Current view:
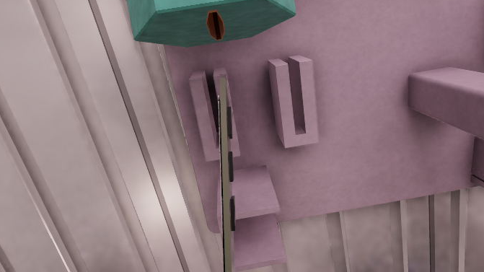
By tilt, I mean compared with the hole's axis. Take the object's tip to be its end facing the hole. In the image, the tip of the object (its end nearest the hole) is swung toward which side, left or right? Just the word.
right
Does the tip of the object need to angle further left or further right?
Further left
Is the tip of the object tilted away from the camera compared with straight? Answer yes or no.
yes
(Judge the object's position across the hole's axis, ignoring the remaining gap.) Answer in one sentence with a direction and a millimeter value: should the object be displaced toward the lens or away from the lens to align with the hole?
It should be displaced 7 mm toward the lens.
